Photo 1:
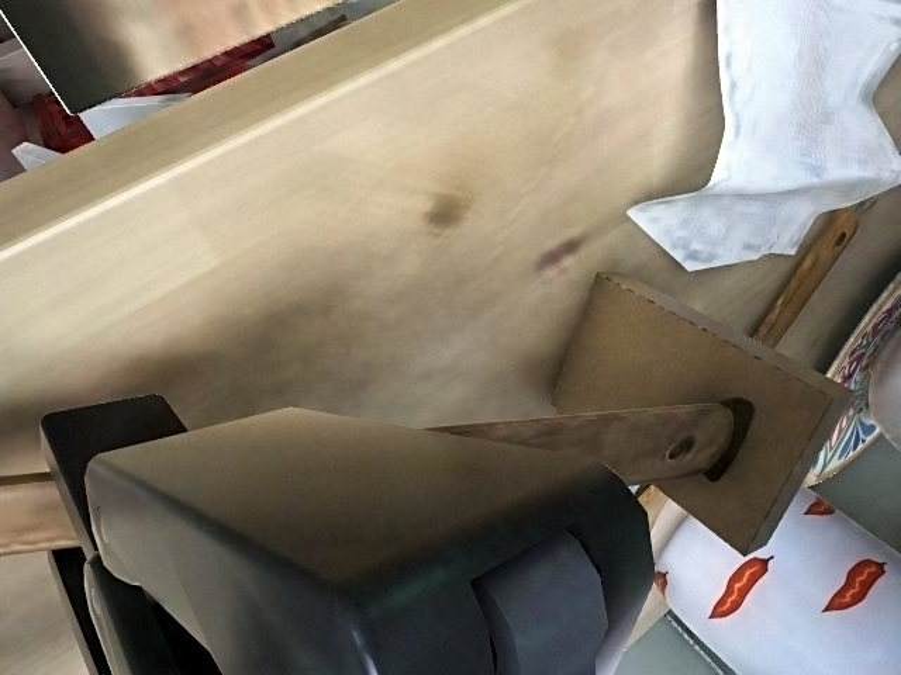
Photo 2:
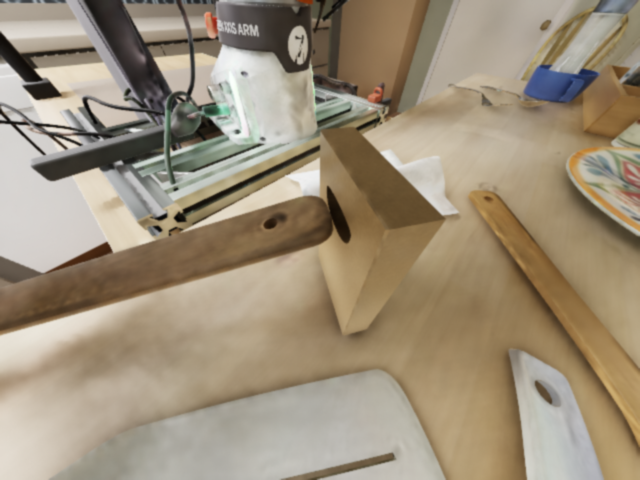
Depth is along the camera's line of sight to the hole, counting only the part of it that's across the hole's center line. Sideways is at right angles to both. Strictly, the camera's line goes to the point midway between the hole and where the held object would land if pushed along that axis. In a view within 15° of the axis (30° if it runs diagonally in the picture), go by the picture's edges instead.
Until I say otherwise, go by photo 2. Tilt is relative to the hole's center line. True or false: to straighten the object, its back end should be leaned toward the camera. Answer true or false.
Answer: true

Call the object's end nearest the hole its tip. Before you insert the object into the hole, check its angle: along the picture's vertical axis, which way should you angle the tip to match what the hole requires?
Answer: Down
